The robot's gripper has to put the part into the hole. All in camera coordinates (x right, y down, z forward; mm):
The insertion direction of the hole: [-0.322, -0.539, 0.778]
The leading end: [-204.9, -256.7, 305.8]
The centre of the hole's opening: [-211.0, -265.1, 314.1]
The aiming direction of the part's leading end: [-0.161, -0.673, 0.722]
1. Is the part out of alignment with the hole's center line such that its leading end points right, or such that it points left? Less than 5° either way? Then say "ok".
right

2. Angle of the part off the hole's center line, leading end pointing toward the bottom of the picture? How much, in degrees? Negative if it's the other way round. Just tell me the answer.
-8

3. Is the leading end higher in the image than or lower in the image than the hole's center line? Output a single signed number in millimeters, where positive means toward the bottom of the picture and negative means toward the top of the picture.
2.3

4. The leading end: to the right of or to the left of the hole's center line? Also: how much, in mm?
right, 2.0 mm
